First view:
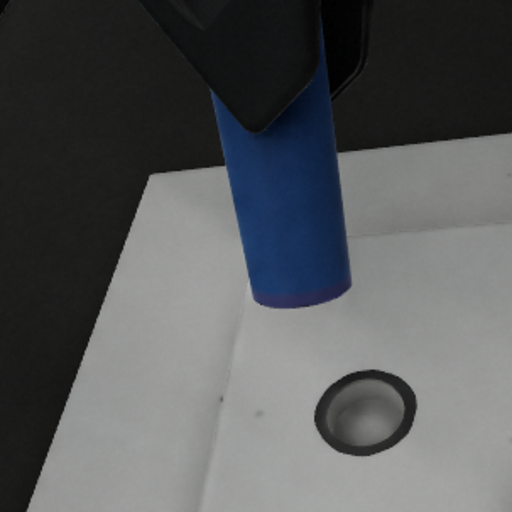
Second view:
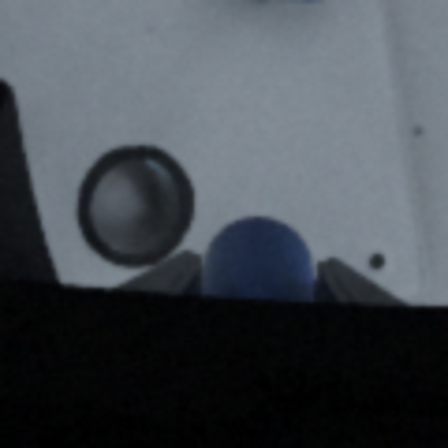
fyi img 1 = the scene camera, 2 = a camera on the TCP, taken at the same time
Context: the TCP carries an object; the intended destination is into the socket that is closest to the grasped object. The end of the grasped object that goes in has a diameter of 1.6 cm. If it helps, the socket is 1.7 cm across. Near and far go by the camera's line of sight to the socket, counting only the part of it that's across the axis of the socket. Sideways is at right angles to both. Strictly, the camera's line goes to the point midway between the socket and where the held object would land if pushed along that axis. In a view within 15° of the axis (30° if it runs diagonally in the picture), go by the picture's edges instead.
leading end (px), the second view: (258,266)
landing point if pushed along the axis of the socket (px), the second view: (154,222)
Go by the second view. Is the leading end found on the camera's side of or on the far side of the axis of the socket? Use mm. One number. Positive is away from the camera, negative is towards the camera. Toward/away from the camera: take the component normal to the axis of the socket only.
+4
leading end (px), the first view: (303,292)
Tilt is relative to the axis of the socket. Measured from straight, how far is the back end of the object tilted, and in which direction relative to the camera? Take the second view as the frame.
23°, toward the camera
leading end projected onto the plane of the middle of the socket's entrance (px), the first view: (348,422)
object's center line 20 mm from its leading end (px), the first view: (281,157)
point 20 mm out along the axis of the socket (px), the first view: (347,353)
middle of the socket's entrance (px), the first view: (364,411)
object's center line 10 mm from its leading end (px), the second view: (257,287)
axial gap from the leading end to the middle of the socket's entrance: 39 mm
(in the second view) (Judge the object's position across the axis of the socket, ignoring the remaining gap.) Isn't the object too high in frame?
No
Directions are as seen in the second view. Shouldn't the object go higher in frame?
Yes
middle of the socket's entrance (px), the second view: (137,207)
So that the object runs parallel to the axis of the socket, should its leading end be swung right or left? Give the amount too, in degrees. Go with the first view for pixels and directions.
right, 9°
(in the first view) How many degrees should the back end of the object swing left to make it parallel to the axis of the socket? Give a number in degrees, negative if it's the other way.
+9
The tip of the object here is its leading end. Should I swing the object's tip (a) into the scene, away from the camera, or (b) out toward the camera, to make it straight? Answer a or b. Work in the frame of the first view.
a
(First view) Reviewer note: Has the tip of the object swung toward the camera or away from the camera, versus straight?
The tip has swung 27° toward the camera.
